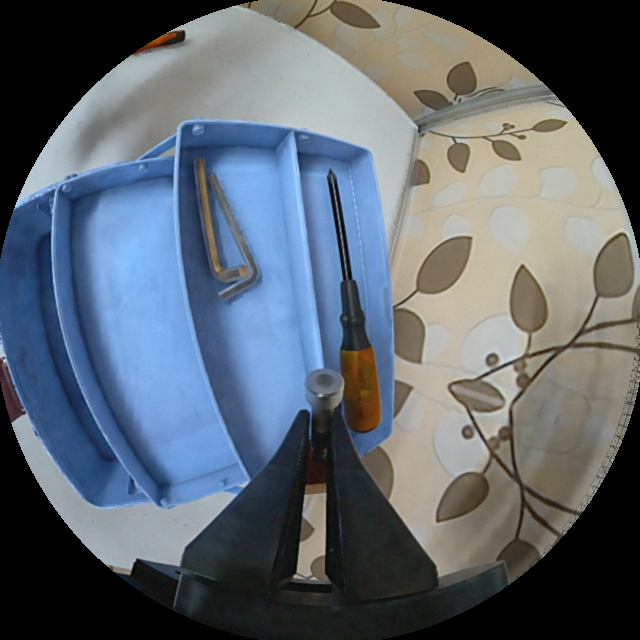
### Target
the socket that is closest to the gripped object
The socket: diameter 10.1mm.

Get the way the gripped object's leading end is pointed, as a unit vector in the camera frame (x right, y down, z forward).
[-0.03, 0.86, 0.51]

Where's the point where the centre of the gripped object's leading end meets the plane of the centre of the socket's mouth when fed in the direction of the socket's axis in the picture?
x=318, y=458

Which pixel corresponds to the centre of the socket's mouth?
x=318, y=455

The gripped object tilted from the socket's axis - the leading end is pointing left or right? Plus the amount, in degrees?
0 degrees

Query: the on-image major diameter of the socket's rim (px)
18 px

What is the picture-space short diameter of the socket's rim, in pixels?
15 px

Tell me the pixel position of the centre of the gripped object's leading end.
x=319, y=451

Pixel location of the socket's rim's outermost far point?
x=319, y=448

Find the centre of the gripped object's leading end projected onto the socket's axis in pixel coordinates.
x=319, y=448

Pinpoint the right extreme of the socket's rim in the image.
x=327, y=456

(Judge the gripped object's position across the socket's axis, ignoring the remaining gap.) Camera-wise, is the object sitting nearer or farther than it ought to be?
nearer

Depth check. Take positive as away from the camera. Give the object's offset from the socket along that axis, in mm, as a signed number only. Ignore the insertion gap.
-1.9

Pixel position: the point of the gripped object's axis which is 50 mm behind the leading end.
x=323, y=391
